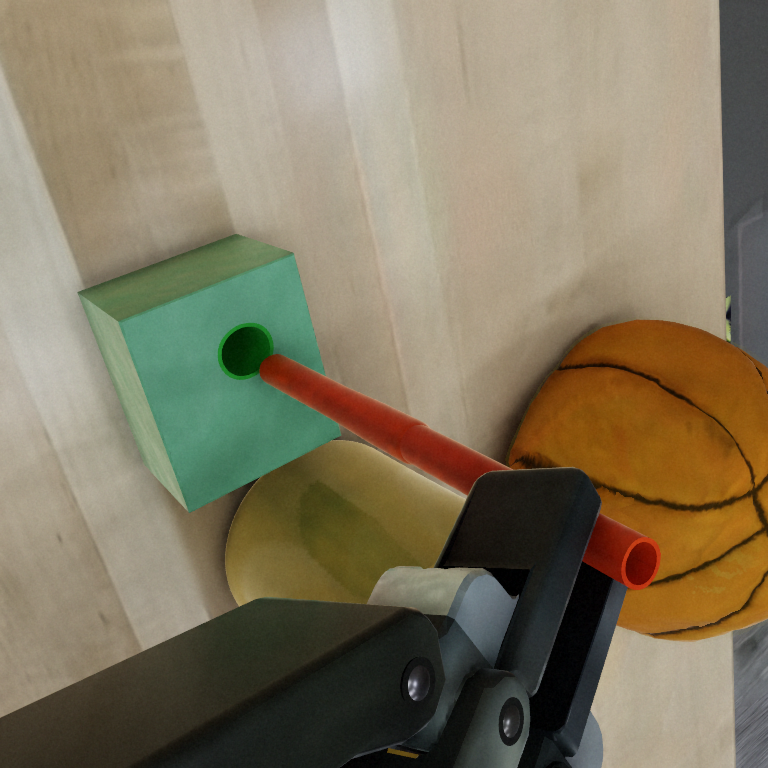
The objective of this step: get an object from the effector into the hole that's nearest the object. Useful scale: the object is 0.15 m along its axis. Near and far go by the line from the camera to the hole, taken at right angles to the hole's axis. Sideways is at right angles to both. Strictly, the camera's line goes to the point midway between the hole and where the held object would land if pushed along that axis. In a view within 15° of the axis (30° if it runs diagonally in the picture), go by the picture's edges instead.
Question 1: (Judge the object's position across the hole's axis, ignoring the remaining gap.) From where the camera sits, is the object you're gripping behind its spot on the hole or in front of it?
Behind

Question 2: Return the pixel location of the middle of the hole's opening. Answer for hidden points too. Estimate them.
[246, 351]

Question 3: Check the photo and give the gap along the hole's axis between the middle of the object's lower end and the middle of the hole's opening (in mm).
3.4

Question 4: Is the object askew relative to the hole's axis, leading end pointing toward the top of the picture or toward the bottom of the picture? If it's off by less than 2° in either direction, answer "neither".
neither

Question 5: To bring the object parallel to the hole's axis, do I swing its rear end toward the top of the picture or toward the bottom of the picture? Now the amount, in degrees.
1° down

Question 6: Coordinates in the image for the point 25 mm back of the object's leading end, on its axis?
[308, 387]

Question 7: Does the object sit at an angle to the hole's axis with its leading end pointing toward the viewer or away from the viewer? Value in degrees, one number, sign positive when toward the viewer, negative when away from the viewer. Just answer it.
-6

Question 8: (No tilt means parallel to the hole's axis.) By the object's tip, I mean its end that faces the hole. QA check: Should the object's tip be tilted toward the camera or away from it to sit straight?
The tip should be tilted 6° toward the camera.

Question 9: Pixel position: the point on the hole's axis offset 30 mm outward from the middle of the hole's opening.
[292, 378]

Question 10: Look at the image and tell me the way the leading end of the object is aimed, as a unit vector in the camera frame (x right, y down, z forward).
[-0.48, -0.21, 0.85]

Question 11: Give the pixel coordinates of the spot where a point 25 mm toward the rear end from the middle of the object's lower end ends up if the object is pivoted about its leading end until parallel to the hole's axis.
[314, 392]

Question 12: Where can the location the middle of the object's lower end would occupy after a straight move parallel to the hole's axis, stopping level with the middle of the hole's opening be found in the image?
[269, 366]

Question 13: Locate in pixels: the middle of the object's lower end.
[274, 369]
